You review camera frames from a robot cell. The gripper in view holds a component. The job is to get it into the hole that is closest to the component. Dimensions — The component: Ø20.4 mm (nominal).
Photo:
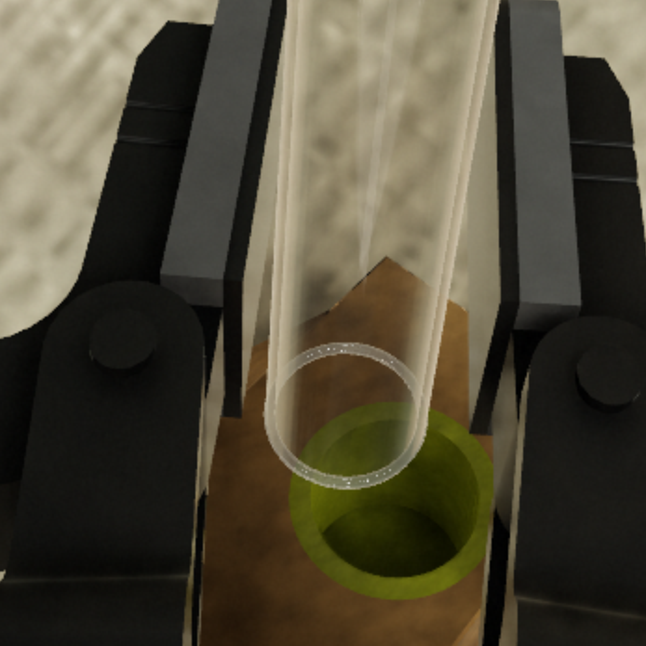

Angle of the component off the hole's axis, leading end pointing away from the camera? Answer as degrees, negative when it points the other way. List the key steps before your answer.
If it were straight, the component would be seen about 33° from end-on
It's seen about 33° from end-on
Its tail end leans 33 - 33 = 0°
Final answer: 0
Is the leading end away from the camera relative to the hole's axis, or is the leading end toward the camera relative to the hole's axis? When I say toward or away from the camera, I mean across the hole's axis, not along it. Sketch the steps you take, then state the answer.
Leading end at [346, 415], hole at [395, 495]
Gap along the axis ≈ 8.2 mm
Pushed straight in, it lands at [343, 452]
Its miss has a component of 37.5 px away from the camera
Scale that way ≈ 7.25 px/mm
Offset = 37.5 / 7.25 = 5.2 mm
Final answer: away
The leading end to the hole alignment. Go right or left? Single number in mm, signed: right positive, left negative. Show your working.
Leading end at [346, 415], hole at [395, 495]
Gap along the axis ≈ 8.2 mm
Pushed straight in, it lands at [343, 452]
Its miss has a component of 56.4 px left
Scale that way ≈ 7.88 px/mm
Offset = 56.4 / 7.88 = 7.2 mm
Final answer: 7.2
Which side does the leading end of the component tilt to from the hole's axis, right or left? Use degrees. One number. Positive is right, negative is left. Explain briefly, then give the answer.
Leading end at [346, 415]
50 mm back along its center line: [377, 135]
If it were straight, that would be at [368, 137]
The difference has a component of 9.0 px right
At about 9.71 px/mm, that's 9.0 / 9.71 = 0.9 mm
Its tail end leans asin(0.9 / 50) = 1° that way, so its leading end points left
Final answer: -1
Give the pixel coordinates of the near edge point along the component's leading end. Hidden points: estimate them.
[337, 490]
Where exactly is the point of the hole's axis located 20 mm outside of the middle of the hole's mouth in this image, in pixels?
[407, 402]
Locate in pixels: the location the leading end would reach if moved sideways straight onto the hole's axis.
[400, 458]
